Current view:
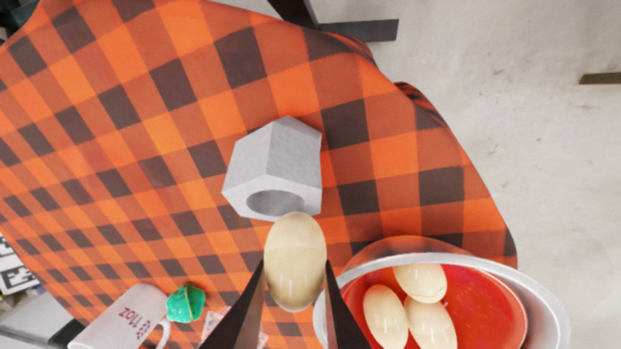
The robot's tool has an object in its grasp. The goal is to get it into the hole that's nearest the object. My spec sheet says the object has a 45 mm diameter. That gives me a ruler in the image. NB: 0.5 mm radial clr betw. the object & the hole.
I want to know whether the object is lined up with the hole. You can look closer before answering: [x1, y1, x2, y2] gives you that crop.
[190, 140, 380, 330]
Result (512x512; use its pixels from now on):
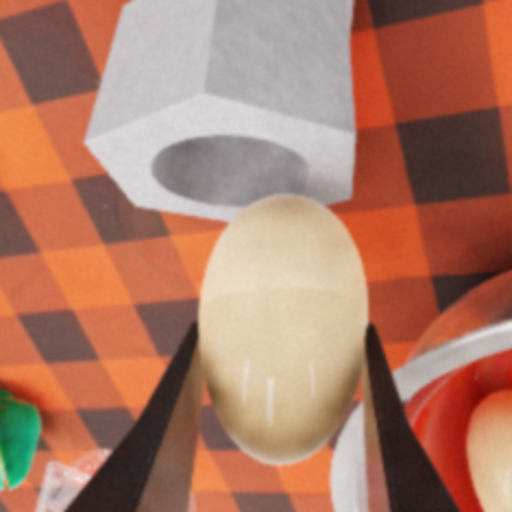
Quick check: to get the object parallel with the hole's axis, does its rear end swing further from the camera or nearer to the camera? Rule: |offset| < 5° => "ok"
ok
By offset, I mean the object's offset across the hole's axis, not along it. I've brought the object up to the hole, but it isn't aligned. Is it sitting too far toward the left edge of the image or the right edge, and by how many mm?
The right edge, 16.3 mm
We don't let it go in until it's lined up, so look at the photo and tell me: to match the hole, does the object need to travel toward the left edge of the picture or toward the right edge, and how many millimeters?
Toward the left edge, 16.3 mm
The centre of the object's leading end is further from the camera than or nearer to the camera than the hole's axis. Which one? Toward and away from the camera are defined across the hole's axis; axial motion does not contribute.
Further
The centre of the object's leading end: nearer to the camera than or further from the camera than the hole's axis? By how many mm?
Further, 7.8 mm
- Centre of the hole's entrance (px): (232, 175)
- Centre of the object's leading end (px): (286, 199)
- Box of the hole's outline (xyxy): [150, 135, 311, 206]
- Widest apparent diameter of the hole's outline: 160 px
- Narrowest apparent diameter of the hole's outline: 71 px
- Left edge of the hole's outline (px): (151, 172)
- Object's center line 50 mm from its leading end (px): (283, 389)
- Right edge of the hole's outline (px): (311, 177)
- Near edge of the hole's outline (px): (230, 135)
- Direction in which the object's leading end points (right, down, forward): [-0.03, -0.82, 0.57]
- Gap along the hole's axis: 3.8 mm
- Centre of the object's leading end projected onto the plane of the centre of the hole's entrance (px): (286, 188)
